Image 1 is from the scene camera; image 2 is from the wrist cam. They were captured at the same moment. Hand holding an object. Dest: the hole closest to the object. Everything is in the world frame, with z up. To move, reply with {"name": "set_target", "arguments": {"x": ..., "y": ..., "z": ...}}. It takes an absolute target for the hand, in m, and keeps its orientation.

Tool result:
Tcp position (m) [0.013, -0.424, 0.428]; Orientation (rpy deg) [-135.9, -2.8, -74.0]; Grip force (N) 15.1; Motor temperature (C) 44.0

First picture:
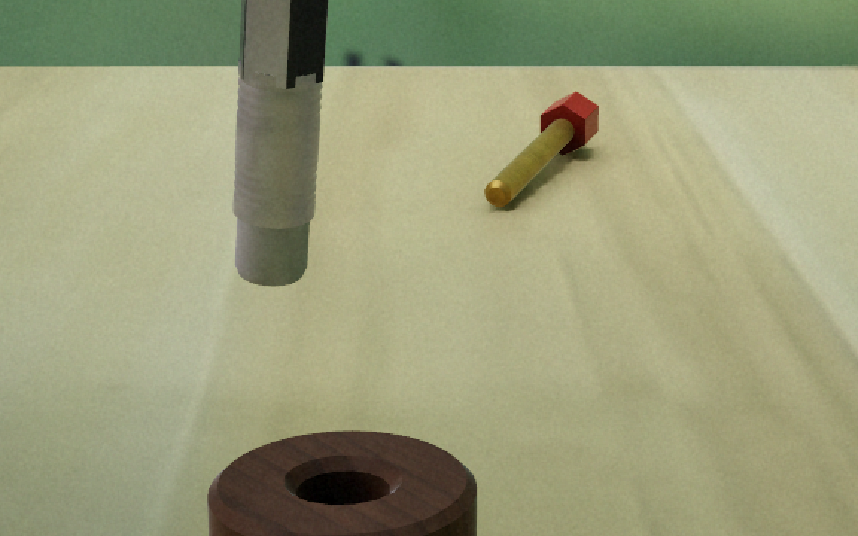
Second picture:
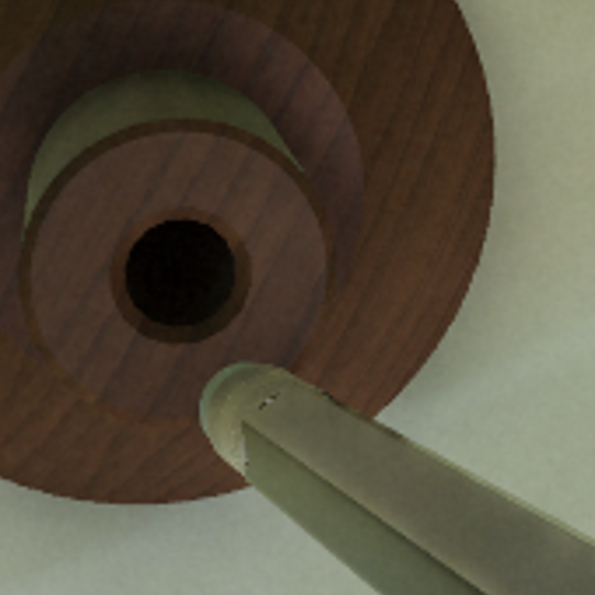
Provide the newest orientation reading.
[-135.9, -2.8, -74.0]
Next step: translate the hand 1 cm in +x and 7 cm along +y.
{"name": "set_target", "arguments": {"x": 0.023, "y": -0.354, "z": 0.428}}
